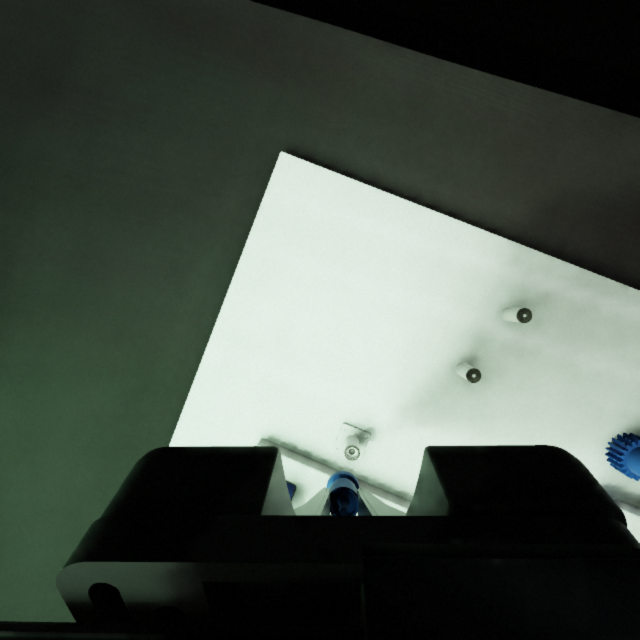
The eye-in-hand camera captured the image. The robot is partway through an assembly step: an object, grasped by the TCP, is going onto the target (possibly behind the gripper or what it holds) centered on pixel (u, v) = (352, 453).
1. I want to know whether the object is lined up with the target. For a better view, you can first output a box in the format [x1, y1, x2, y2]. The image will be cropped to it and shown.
[270, 430, 400, 560]
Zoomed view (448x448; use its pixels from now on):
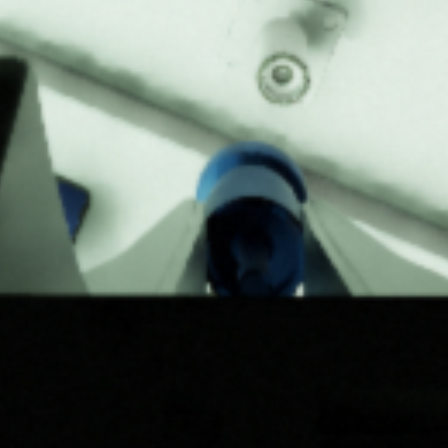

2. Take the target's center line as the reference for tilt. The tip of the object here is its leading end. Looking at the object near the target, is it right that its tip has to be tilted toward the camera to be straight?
Yes

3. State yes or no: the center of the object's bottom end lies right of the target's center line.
no

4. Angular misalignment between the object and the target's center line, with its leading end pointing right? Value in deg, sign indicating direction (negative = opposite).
-1

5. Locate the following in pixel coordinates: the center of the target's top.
(283, 80)

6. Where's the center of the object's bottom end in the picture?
(252, 194)

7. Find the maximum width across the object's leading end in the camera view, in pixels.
114

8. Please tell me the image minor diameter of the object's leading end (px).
108

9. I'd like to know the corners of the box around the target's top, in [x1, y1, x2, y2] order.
[256, 54, 309, 106]

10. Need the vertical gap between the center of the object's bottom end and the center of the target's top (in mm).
33.3

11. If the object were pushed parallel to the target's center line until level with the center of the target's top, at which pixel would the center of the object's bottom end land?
(253, 82)

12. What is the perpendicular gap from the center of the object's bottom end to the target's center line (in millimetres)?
4.7
